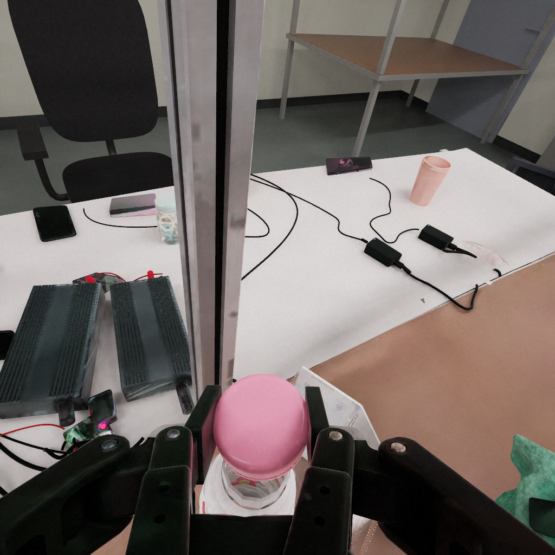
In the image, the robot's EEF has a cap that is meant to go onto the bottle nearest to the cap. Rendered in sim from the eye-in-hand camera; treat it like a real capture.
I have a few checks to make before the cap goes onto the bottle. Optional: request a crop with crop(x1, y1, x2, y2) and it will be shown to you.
crop(150, 330, 350, 530)
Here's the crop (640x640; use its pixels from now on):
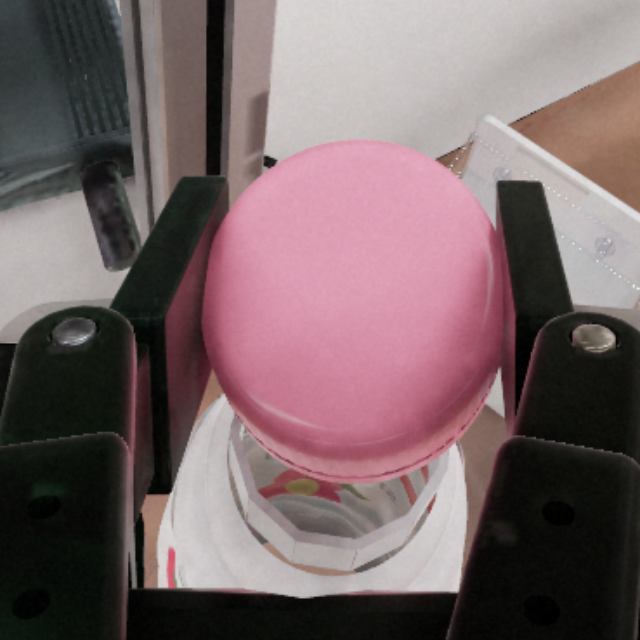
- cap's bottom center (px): [359, 317]
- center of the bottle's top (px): [343, 420]
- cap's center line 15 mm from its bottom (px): [354, 282]
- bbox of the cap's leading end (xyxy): [215, 177, 504, 483]
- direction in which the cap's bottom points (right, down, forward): [0.01, 0.64, 0.77]
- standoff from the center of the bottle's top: 29.2 mm
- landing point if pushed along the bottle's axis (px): [342, 390]
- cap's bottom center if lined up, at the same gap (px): [361, 350]
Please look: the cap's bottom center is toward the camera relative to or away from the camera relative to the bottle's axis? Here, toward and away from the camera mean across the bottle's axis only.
away
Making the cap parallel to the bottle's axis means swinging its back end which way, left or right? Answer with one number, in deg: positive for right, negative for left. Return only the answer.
7
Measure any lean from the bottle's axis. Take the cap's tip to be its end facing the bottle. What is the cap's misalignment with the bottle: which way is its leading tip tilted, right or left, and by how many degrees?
Right, 7 degrees
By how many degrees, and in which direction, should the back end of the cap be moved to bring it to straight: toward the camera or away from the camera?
7°, away from the camera
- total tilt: 10°
